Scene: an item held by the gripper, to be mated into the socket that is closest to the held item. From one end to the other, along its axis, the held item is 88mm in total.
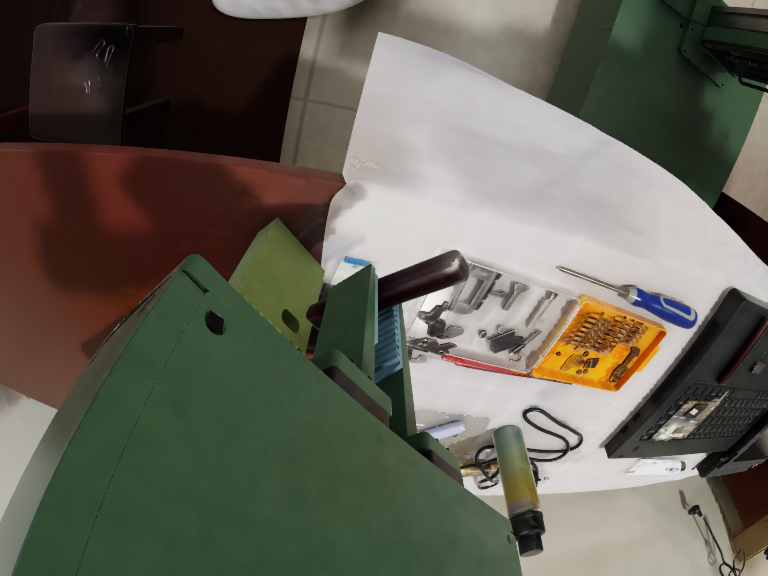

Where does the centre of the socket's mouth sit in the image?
(290, 321)

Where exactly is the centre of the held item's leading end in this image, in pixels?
(312, 318)

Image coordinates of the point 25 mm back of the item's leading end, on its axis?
(347, 305)

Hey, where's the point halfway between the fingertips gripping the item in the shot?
(365, 296)

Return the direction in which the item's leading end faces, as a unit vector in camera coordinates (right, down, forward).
[-0.79, 0.29, 0.53]

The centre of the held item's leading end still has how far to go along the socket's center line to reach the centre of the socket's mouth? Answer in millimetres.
17.5 mm

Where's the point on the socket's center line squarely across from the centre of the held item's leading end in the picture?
(313, 307)

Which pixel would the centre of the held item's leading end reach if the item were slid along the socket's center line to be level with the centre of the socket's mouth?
(288, 332)

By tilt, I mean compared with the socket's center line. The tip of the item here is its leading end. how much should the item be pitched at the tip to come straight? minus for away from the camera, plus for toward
+14.0°

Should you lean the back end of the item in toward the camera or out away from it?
away

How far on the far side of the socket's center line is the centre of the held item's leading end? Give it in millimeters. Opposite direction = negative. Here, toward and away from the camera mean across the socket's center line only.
-7.4

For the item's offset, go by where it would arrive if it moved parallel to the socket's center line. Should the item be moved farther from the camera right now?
Yes

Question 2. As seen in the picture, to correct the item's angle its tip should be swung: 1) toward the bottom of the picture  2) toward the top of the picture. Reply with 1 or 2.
1

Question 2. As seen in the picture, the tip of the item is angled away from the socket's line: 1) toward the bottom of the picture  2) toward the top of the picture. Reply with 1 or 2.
2

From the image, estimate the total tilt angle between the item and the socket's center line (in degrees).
15.8
